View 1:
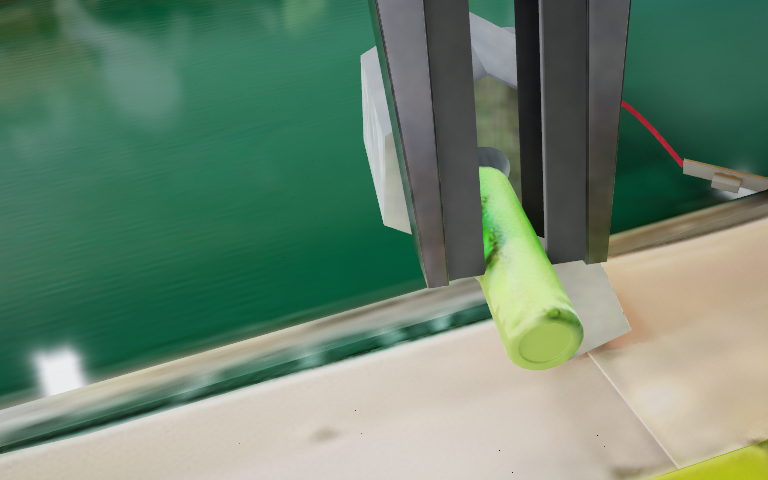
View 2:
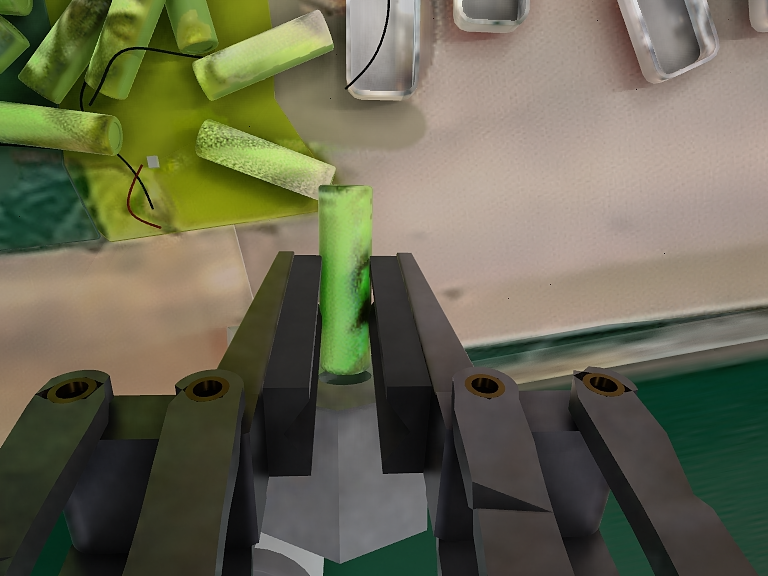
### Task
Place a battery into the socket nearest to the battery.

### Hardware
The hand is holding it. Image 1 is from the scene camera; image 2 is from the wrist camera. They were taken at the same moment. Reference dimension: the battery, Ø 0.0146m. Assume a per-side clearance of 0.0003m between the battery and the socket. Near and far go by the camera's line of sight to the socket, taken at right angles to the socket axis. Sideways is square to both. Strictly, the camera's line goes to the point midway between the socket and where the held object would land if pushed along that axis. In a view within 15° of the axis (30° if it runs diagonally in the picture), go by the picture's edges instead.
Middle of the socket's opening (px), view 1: (478, 173)
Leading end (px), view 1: (479, 191)
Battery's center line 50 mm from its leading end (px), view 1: (542, 336)
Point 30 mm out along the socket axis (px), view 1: (514, 257)
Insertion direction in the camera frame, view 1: [-0.15, -0.64, 0.75]
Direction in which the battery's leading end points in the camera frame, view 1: [-0.13, -0.59, 0.80]
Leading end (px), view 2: (345, 366)
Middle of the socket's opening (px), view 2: (344, 376)
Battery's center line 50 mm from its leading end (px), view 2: (345, 192)
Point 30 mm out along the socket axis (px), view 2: (343, 271)
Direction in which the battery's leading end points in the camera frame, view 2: [-0.02, 0.98, 0.22]
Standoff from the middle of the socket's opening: 2 mm
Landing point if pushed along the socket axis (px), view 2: (345, 371)
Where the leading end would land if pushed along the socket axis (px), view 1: (477, 187)

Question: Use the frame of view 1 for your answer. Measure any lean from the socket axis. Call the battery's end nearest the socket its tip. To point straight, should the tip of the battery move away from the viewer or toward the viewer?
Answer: toward

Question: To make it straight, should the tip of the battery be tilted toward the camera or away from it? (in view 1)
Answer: The tip should be tilted 4° toward the camera.

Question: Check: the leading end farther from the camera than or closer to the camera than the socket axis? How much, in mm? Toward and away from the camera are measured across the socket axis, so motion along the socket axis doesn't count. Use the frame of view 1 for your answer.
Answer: Farther, 4 mm

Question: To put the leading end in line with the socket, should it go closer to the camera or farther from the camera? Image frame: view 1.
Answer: Closer
